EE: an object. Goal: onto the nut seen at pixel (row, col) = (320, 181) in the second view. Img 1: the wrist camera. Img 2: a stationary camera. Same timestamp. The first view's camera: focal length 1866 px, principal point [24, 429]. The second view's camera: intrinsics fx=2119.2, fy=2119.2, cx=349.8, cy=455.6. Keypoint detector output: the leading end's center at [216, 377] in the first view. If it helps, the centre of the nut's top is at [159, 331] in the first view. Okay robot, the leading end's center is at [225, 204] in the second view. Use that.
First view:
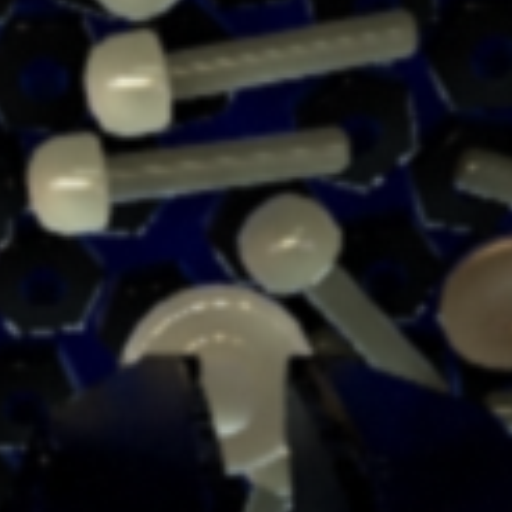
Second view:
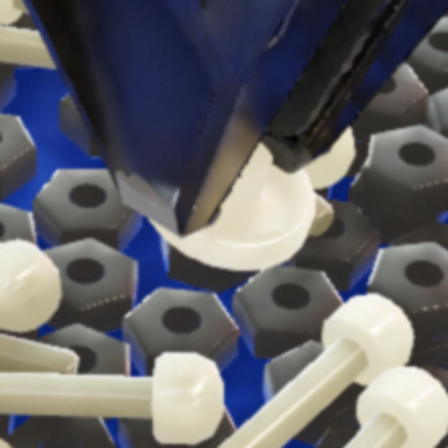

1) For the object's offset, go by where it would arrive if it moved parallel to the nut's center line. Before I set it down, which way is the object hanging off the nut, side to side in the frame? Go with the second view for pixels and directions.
Right
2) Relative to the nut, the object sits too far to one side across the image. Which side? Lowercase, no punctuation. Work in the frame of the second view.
right
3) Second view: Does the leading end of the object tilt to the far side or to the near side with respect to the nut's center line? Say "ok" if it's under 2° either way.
far side
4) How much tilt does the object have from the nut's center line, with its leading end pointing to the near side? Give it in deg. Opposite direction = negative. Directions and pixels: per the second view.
-5.8
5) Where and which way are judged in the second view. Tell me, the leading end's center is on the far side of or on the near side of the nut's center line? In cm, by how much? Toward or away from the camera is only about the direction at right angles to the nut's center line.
near side, 0.47 cm
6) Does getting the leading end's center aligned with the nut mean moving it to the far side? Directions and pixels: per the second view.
yes
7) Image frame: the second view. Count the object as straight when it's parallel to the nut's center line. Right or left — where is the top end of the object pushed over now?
It is pushed over to the right.
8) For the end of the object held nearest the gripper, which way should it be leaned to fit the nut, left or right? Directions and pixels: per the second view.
left
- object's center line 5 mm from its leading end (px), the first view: [223, 404]
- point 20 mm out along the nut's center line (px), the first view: [193, 493]
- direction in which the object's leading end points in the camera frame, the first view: [0.02, -0.34, 0.94]
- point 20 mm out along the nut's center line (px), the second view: [193, 98]
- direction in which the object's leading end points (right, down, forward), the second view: [-0.29, 0.59, 0.76]
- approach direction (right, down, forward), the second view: [-0.10, 0.69, 0.72]
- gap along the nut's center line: 1.51 cm
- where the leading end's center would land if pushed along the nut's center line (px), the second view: [214, 367]
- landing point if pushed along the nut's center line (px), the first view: [188, 264]
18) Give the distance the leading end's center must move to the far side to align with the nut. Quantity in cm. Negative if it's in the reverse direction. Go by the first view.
+0.46
